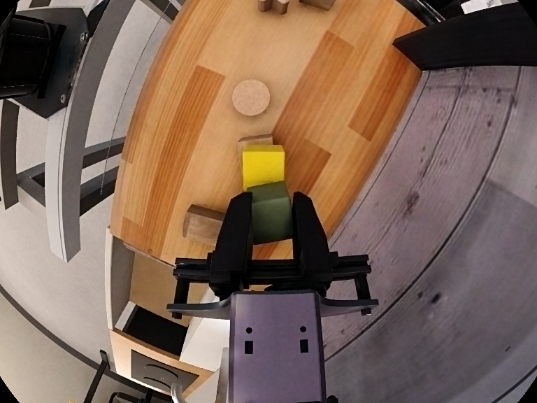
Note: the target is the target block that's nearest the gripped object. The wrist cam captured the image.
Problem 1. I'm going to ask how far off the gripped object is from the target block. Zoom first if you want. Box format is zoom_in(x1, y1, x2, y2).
zoom_in(210, 120, 340, 250)
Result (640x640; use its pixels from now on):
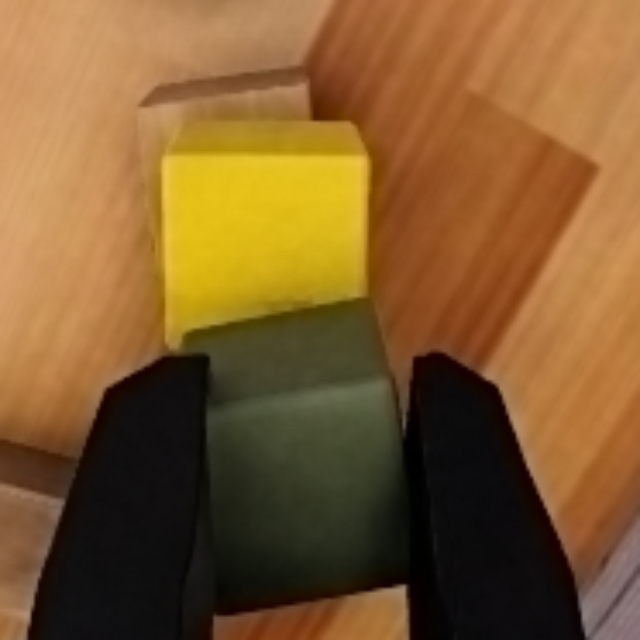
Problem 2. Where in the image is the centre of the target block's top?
(265, 256)
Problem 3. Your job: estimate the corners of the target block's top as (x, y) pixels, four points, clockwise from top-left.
(159, 153), (372, 154), (365, 355), (165, 355)
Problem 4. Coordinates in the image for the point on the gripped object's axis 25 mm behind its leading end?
(299, 497)
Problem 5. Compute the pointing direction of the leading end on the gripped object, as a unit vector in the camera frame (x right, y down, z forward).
[-0.01, -0.43, 0.90]
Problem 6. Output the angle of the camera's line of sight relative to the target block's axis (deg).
16 deg
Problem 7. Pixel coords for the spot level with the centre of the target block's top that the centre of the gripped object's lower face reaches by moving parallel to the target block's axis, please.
(295, 395)
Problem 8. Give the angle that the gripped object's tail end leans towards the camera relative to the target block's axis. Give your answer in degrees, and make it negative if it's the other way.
-2
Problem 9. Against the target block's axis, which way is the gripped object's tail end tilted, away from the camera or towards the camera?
Away
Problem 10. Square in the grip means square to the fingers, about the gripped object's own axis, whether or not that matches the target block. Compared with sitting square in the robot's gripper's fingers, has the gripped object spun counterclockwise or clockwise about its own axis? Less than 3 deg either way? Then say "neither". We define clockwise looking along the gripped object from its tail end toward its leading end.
Counterclockwise
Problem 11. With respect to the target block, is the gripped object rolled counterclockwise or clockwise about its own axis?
Counterclockwise
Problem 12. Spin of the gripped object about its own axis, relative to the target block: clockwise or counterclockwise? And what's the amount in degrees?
Counterclockwise, 11 deg
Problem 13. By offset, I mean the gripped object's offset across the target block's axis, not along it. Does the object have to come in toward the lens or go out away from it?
in
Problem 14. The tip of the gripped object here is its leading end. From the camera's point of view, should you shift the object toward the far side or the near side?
The near side
